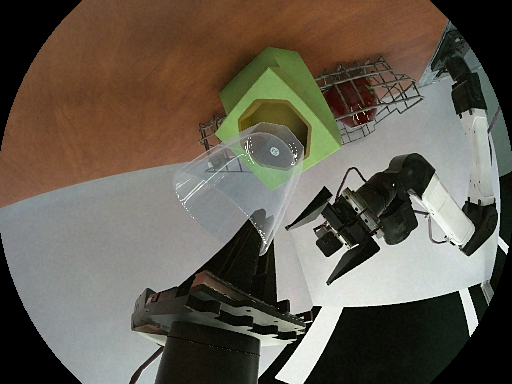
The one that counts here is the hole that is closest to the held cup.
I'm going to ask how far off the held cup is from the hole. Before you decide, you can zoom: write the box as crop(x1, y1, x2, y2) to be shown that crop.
crop(170, 100, 390, 320)
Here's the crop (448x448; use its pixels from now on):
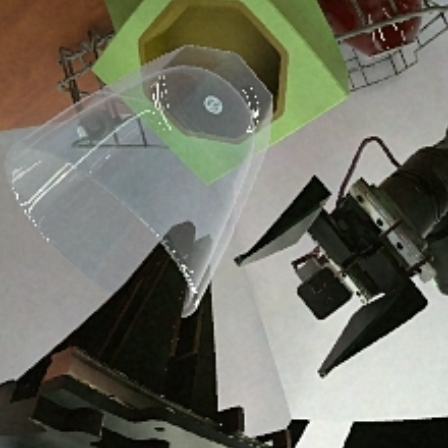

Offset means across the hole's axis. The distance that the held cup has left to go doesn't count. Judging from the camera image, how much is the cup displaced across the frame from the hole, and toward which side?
8 mm toward the right

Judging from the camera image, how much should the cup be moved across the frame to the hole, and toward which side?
8 mm toward the left

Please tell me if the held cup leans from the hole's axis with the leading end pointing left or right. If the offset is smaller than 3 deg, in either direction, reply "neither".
Right

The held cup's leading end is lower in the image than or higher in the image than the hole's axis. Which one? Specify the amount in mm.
9 mm lower

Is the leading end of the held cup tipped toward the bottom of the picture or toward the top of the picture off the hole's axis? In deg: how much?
7.1 deg up

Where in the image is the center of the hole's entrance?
(209, 74)

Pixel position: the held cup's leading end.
(215, 103)

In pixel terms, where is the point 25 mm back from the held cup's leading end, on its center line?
(189, 131)

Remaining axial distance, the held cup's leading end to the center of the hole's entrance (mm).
12 mm

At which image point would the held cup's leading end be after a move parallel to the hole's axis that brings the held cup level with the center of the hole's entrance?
(222, 93)

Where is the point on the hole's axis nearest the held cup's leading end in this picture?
(200, 82)

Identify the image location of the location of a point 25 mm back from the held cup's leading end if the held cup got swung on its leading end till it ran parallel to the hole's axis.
(196, 127)
